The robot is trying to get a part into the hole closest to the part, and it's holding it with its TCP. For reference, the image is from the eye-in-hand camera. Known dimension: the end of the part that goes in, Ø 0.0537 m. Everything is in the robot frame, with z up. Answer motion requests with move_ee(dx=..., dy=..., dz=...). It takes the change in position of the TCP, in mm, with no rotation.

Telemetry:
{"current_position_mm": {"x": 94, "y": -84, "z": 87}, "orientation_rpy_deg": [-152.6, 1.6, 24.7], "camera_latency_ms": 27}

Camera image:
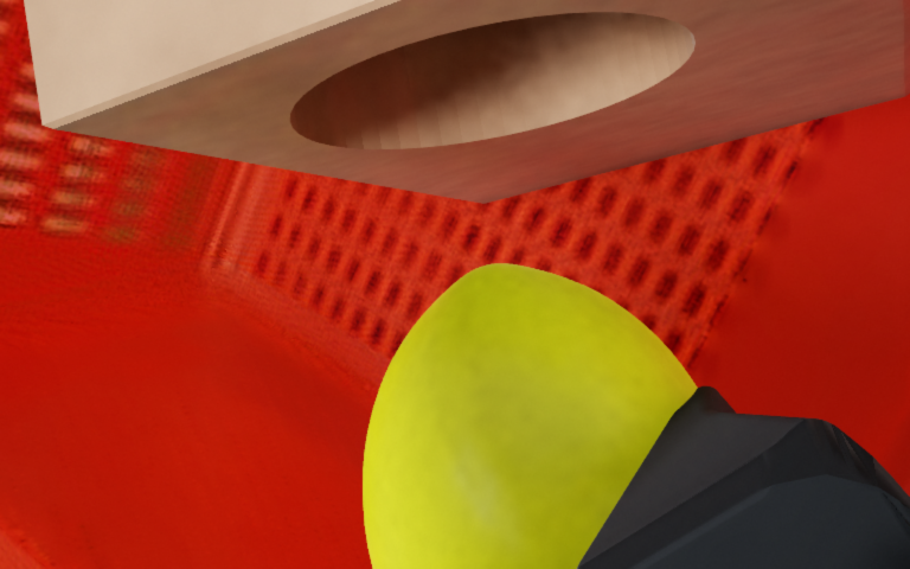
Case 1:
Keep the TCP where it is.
move_ee(dx=0, dy=0, dz=0)
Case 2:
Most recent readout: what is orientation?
[-152.6, 1.6, 24.7]
